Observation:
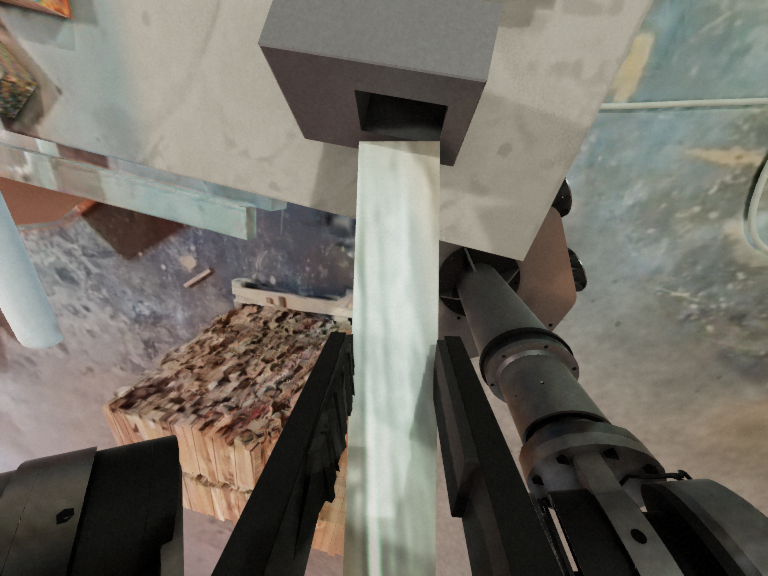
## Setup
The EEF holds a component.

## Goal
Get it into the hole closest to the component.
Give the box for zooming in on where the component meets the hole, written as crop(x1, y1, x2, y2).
crop(150, 10, 580, 440)
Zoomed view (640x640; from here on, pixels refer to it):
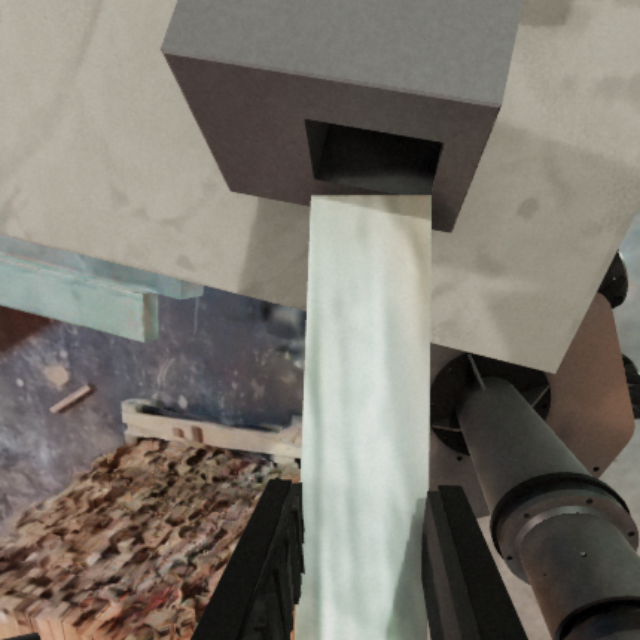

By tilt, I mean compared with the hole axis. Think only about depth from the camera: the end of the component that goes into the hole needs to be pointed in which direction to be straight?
Away from the camera

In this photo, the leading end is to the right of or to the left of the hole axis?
right

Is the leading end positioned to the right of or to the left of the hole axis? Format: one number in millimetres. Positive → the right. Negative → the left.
+3

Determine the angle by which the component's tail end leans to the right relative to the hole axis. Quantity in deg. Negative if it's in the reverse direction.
+12

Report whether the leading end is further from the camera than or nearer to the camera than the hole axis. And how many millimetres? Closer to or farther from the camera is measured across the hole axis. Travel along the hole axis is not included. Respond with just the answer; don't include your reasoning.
further, 16 mm

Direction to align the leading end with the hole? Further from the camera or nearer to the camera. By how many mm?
nearer, 16 mm
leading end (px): (370,215)
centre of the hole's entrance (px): (372,163)
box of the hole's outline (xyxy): [304, 118, 444, 200]
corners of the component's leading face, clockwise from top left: (310,195), (432,194), (421,232), (318,232)
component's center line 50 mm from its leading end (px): (366,359)
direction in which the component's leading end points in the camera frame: [0.03, -1.00, 0.07]
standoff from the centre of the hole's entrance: 4 mm
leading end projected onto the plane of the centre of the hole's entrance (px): (373,203)
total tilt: 12°
